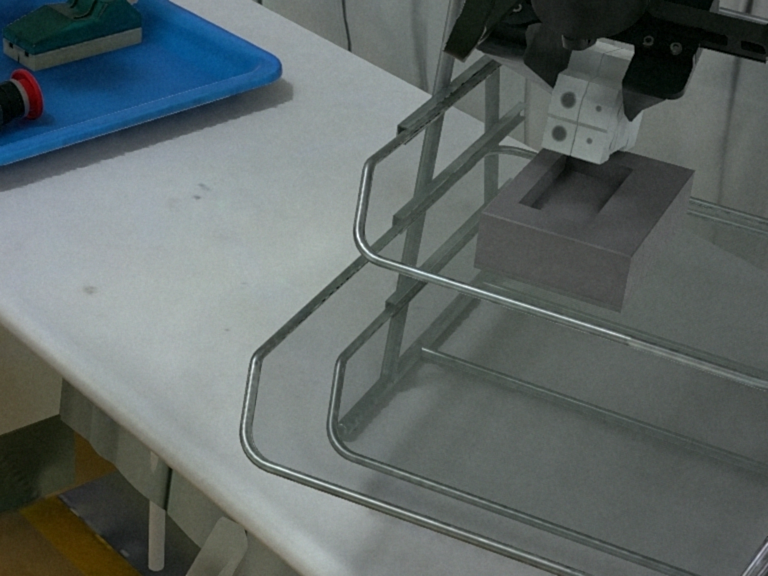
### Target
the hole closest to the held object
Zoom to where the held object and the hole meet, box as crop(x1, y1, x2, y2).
crop(480, 0, 730, 250)
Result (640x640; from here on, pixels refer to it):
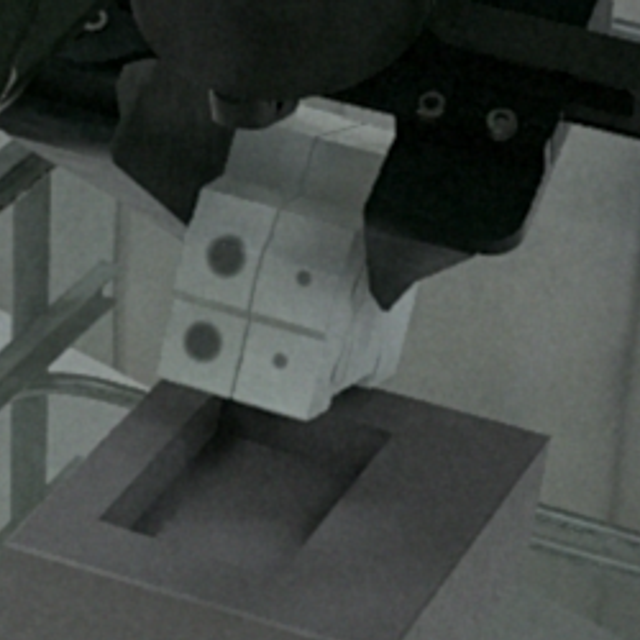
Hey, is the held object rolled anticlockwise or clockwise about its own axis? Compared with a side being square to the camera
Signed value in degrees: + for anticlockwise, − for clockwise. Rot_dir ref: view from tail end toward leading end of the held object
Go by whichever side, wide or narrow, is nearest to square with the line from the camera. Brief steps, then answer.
Across its leading end, its midline runs from (203, 355) to (354, 396)
Square to the camera, that would run from (199, 358) to (357, 393)
So it's rolled about 14° clockwise
Answer: -14
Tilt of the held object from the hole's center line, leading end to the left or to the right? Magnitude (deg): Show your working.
Leading end at (278, 375)
50 mm back along its center line: (335, 134)
If it were straight, that would be at (317, 146)
The difference has a component of 15.5 px to the right
At about 5.11 px/mm, that's 15.5 / 5.11 = 3.0 mm
Its tail end leans asin(3.0 / 50) = 3° that way, so its leading end points to the left
Answer: 3 degrees left
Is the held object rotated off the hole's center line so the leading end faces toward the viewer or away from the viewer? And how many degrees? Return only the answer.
13 degrees toward
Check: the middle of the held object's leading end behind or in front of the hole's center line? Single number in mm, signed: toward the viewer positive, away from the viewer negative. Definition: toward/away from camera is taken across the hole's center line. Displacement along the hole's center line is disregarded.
-24.5
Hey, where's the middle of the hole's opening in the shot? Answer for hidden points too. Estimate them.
(249, 475)
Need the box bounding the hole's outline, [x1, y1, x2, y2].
[92, 380, 398, 578]
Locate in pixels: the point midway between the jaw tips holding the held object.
(310, 277)
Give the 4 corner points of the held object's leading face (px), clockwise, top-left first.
(151, 380), (251, 331), (398, 371), (307, 423)
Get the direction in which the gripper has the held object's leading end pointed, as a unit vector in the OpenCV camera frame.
[-0.18, 0.93, 0.32]
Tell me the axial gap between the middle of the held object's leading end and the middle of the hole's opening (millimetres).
10.8
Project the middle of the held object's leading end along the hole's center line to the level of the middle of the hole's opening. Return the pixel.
(270, 423)
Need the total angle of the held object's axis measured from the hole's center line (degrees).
14
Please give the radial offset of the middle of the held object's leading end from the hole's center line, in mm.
24.6
